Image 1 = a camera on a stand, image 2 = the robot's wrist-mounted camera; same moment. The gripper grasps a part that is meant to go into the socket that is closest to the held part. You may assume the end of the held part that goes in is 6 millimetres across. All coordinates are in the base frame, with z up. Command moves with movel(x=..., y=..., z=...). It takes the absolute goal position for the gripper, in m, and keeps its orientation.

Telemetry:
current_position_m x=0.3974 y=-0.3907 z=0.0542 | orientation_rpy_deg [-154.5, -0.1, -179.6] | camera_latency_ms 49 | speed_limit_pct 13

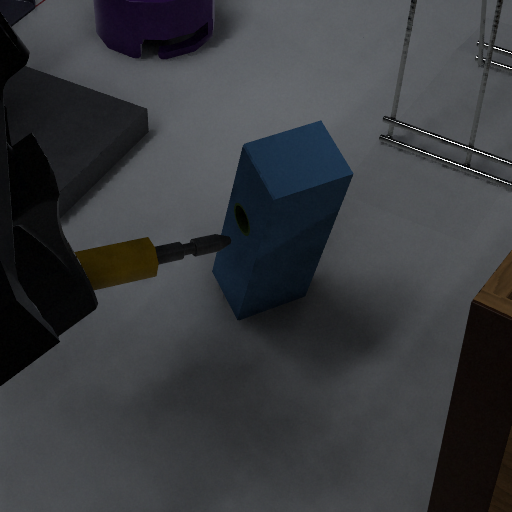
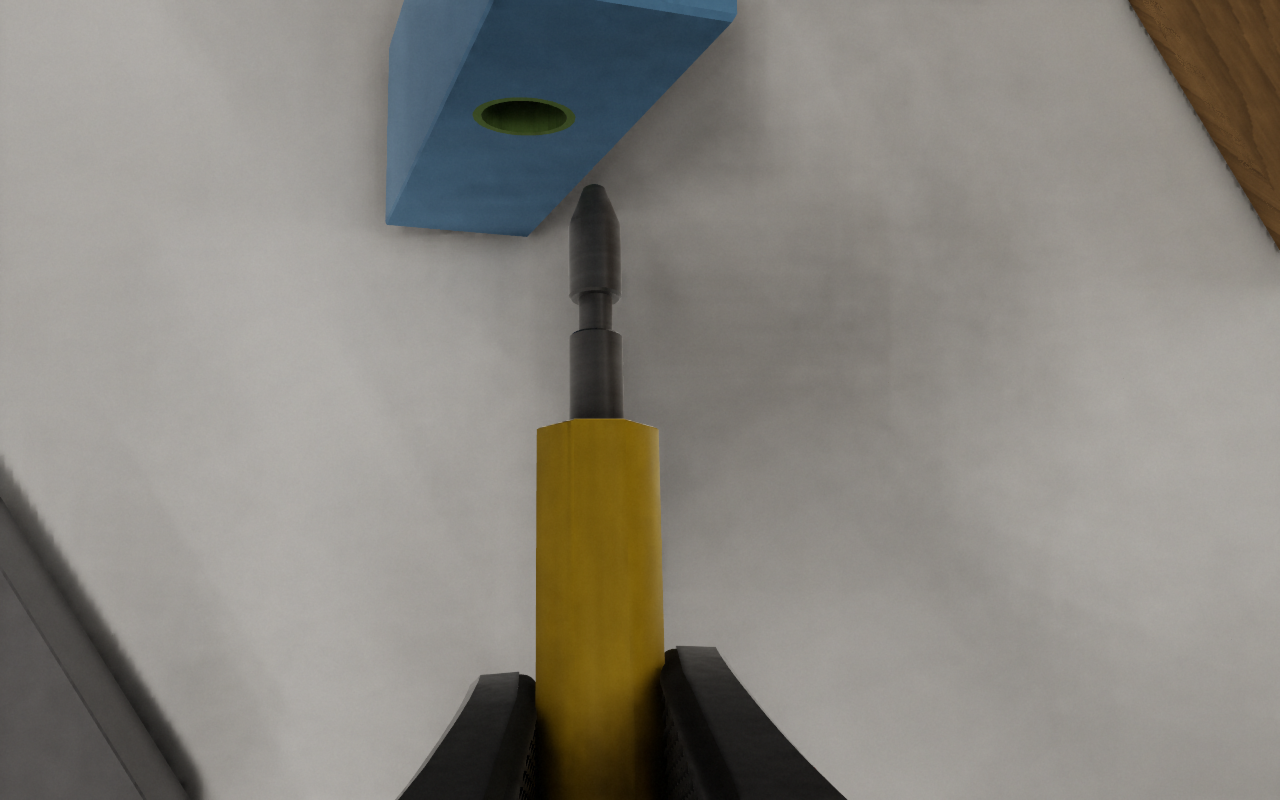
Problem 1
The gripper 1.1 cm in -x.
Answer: movel(x=0.3864, y=-0.3907, z=0.0542)

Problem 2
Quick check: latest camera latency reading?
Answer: 49 ms
